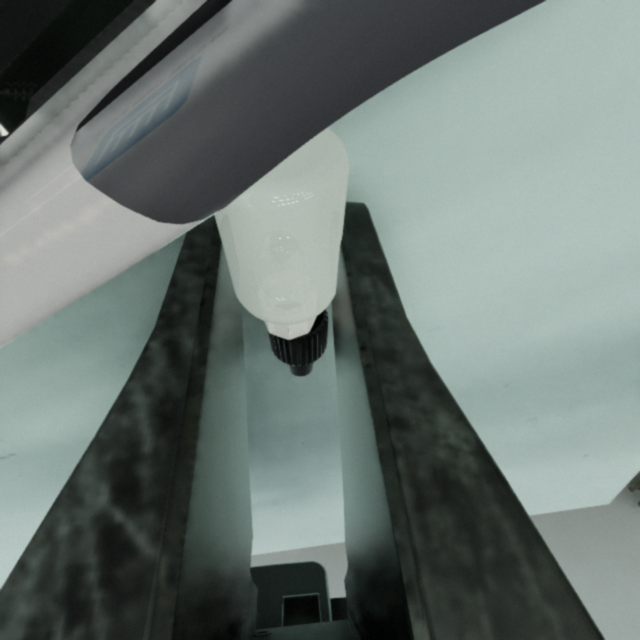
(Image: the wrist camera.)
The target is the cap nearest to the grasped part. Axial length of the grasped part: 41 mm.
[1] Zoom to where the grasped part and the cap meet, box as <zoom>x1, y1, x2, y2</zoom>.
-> <zoom>100, 80, 480, 460</zoom>
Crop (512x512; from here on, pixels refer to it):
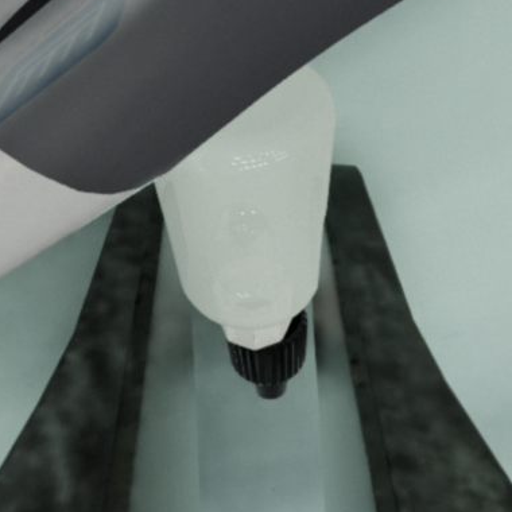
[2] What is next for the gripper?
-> Swing the grasped part's rear end 8.9° further from the camera, pivoting on its leading end. Move the grasped part 1.7 mm to the right and 8.3 mm further from the camera. Then slide it straight in.
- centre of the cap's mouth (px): (265, 316)
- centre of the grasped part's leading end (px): (255, 318)
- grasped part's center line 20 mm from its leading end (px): (248, 236)
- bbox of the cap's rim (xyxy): [229, 291, 300, 343]
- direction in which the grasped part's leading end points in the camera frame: [-0.02, 0.55, 0.83]
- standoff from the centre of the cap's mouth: 8.4 mm
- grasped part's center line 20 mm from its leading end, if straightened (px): (245, 221)
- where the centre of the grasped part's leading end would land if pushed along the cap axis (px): (258, 350)
